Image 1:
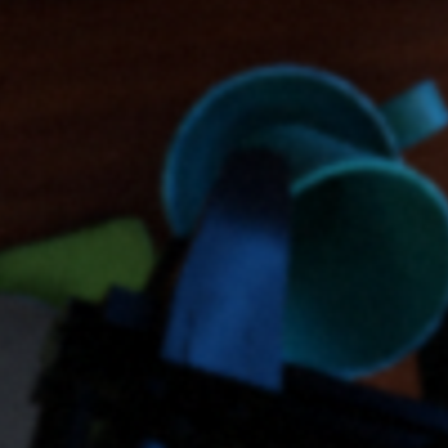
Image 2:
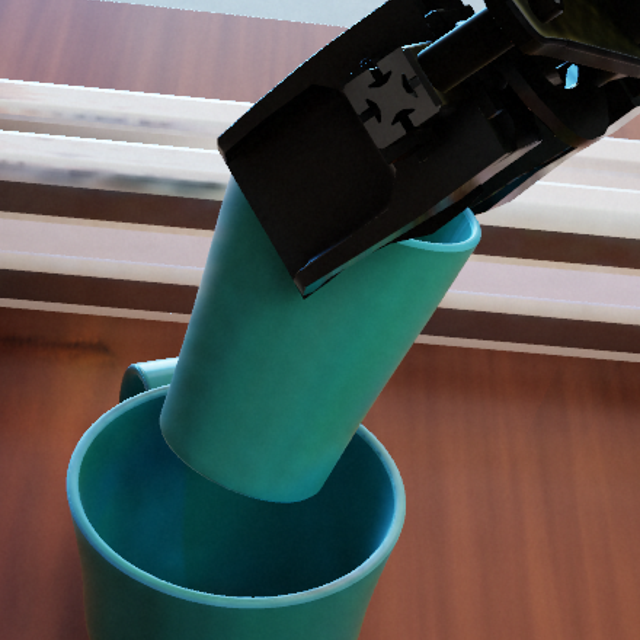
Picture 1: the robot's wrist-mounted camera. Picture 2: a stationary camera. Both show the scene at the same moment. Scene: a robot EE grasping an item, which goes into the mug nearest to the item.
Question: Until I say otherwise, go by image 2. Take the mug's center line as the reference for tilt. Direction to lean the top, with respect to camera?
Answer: Toward the camera.
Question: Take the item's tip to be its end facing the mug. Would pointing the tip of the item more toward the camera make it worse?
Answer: Yes
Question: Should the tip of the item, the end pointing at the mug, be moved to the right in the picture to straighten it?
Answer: Yes
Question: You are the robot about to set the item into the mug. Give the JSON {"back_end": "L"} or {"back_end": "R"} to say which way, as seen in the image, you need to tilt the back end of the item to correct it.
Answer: {"back_end": "L"}
